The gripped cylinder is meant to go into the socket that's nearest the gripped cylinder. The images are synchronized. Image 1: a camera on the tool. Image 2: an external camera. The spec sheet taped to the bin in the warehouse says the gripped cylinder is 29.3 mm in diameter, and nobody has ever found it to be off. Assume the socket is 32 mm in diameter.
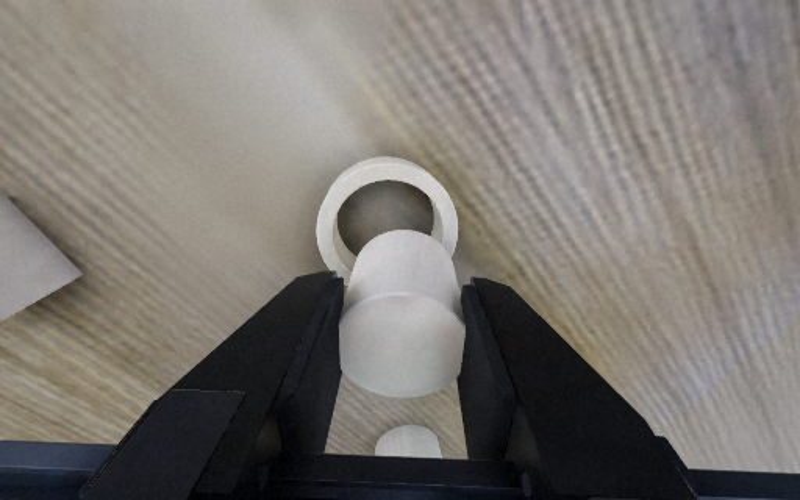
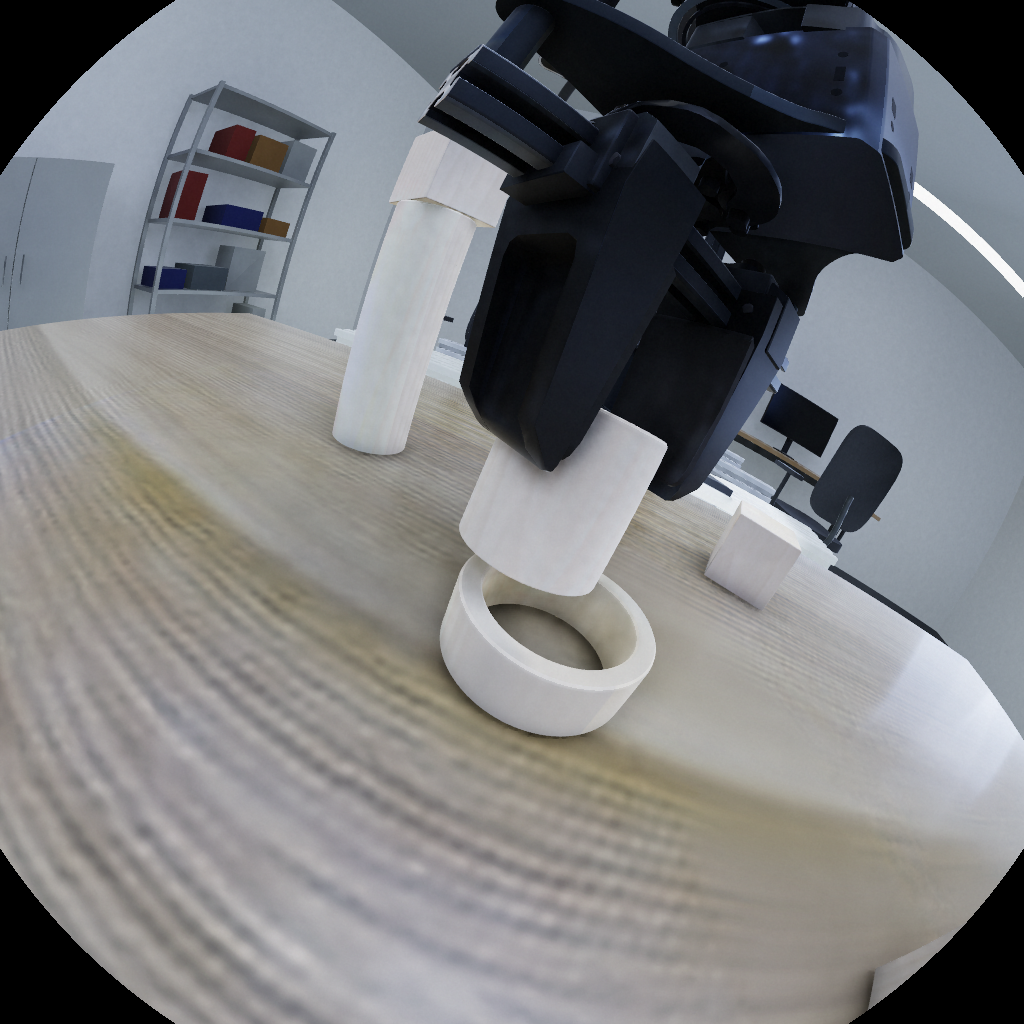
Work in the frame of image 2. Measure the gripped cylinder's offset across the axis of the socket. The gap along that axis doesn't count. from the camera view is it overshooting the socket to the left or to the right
to the left
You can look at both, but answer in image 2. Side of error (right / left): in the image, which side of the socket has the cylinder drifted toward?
Left
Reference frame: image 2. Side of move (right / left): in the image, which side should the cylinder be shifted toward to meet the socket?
Right
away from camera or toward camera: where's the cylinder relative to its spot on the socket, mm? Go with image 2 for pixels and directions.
away from camera, 3.8 mm
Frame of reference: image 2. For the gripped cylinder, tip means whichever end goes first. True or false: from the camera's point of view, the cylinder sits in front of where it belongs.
False
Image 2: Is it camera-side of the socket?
No.
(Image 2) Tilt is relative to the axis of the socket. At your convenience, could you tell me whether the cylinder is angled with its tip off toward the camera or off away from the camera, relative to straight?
Toward
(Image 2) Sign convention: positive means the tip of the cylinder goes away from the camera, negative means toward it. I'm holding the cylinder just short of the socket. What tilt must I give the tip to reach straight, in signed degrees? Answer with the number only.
8.3
